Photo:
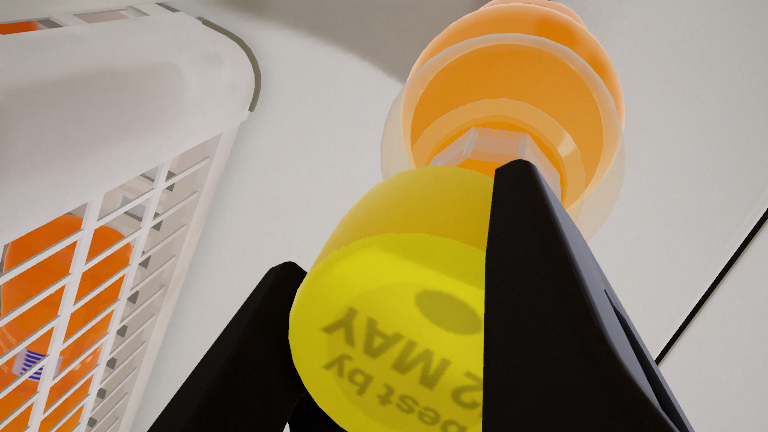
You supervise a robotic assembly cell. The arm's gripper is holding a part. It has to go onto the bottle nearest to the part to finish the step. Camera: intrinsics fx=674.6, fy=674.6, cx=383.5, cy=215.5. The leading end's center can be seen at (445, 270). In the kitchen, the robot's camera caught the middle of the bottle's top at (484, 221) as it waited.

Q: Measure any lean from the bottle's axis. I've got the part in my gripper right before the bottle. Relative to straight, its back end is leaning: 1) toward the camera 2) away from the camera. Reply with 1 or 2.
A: 2
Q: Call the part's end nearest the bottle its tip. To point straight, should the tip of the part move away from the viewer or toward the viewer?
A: away
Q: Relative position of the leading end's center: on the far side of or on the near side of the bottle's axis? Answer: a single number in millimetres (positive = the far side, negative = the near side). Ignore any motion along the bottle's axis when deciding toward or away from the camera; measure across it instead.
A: -0.6
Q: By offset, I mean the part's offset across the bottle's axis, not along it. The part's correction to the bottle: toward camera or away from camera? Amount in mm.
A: Away from camera, 0.6 mm.
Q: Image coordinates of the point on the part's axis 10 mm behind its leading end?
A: (431, 314)
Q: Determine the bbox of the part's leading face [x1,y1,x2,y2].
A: [337, 165, 561, 363]
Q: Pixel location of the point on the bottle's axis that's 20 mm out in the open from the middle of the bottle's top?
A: (471, 276)
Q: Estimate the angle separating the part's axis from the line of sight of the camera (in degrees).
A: 30°
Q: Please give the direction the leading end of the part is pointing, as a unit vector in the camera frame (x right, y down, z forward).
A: [0.23, -0.41, 0.88]
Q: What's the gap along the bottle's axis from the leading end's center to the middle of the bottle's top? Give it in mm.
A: 21.8 mm
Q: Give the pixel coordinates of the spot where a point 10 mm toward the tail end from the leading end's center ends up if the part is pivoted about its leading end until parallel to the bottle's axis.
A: (432, 308)
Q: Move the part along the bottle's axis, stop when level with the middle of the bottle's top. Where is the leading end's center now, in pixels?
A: (464, 211)
